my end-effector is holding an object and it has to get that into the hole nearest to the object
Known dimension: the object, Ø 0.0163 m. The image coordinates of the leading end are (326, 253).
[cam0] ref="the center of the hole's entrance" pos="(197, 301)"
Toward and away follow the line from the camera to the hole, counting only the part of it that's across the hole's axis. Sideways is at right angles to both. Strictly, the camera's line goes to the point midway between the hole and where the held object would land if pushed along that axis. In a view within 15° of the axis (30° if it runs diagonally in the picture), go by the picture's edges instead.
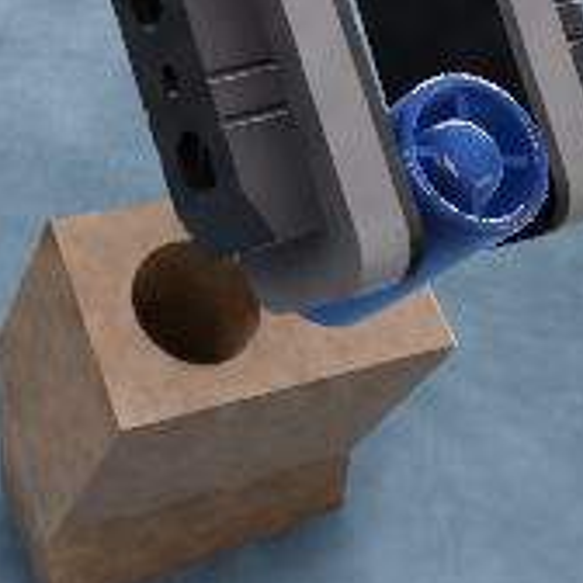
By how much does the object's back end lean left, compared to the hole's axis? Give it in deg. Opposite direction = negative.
-9
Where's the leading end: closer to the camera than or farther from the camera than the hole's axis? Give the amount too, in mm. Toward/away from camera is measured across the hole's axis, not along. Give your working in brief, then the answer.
Leading end at (326, 253), hole at (197, 301)
Gap along the axis ≈ 31.8 mm
Pushed straight in, it lands at (233, 375)
Its miss has a component of 38.9 px closer to the camera
Scale that way ≈ 6.86 px/mm
Offset = 38.9 / 6.86 = 5.7 mm
=> Closer, 5.7 mm
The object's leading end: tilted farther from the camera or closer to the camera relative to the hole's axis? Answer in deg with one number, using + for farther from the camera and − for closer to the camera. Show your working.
Leading end at (326, 253)
30 mm back along its center line: (476, 152)
If it were straight, that would be at (448, 94)
The difference has a component of 27.1 px closer to the camera
At about 7.98 px/mm, that's 27.1 / 7.98 = 3.4 mm
Its back end leans asin(3.4 / 30) = 7° that way, so its leading end points farther from the camera
=> 7
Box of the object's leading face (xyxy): [257, 182, 393, 328]
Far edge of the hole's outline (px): (230, 255)
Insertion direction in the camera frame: [-0.30, 0.59, 0.75]
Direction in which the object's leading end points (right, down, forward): [-0.37, 0.42, 0.83]
